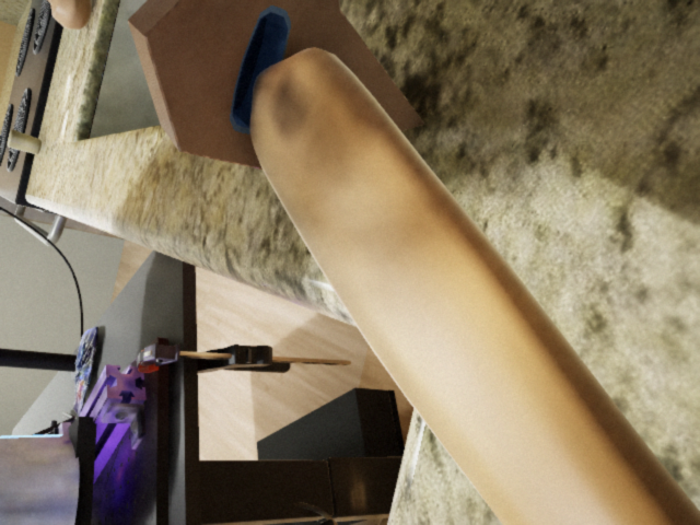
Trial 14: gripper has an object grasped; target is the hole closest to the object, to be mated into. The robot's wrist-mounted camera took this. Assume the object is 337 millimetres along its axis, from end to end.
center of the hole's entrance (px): [259, 72]
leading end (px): [268, 88]
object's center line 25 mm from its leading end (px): [291, 120]
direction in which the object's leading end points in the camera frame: [-0.33, -0.55, 0.77]
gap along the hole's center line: 1 mm
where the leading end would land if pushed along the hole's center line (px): [267, 87]
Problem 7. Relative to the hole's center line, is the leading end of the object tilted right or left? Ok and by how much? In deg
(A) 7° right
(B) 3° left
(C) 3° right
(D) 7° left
A
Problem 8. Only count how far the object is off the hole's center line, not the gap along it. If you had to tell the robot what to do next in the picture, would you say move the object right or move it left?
I'd say move it left.
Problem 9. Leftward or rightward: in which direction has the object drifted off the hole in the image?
Rightward
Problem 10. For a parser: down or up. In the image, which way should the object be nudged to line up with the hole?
up
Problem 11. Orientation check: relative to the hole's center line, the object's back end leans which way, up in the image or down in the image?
down
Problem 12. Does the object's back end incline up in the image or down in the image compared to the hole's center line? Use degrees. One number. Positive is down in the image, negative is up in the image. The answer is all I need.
4
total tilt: 8°
